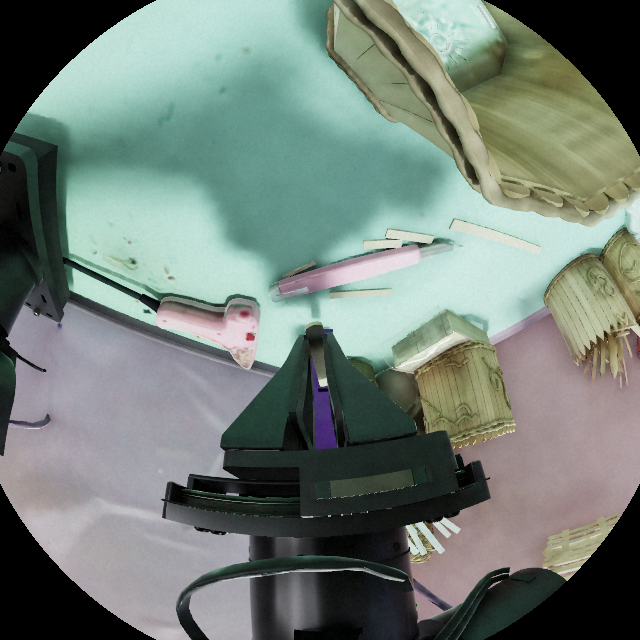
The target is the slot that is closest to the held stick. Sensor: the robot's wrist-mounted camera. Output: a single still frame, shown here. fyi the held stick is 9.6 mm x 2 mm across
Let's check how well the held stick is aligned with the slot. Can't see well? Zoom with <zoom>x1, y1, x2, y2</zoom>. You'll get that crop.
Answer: <zoom>290, 340, 390, 440</zoom>
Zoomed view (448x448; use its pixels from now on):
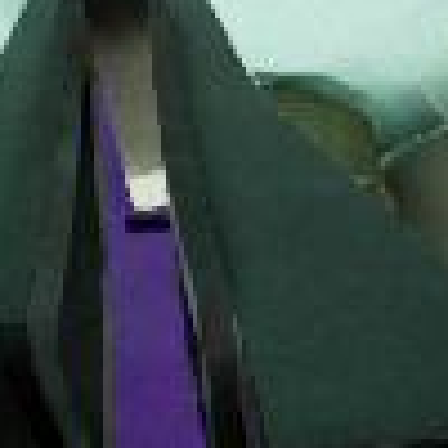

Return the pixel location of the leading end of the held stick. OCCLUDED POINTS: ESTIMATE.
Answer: (157, 201)

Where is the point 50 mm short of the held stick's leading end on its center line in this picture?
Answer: (141, 118)

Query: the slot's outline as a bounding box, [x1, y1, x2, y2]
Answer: [126, 216, 177, 231]

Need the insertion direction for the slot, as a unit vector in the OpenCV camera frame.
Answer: [-0.08, 0.57, 0.82]

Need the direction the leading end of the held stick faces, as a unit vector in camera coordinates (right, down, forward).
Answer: [0.07, 0.51, 0.86]

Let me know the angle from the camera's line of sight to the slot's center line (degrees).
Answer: 19°

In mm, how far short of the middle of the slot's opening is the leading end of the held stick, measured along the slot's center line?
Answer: Can't tell exactly at this size: probably 0 to 19 mm. A closer look would settle it.

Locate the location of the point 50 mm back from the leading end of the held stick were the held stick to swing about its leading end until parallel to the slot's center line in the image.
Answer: (186, 99)

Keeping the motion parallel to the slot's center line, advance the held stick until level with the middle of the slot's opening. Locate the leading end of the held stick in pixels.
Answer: (151, 223)

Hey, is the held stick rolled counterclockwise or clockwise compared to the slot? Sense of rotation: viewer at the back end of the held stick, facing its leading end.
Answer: Counterclockwise

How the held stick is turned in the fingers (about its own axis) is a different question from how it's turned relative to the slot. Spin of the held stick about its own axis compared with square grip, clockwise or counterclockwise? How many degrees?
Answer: Counterclockwise, 10°

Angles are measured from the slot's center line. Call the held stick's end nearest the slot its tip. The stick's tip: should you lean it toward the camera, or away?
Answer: toward

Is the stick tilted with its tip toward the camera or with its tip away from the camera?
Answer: It's tilted 6° with its tip away from the camera.

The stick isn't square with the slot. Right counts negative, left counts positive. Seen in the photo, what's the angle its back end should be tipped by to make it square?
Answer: -7°

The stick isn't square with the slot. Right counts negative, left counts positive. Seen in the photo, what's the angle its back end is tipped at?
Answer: 7°

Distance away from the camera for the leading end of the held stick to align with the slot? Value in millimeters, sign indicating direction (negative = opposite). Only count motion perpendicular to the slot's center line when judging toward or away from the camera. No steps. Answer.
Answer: 0

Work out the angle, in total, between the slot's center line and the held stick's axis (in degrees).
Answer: 9°
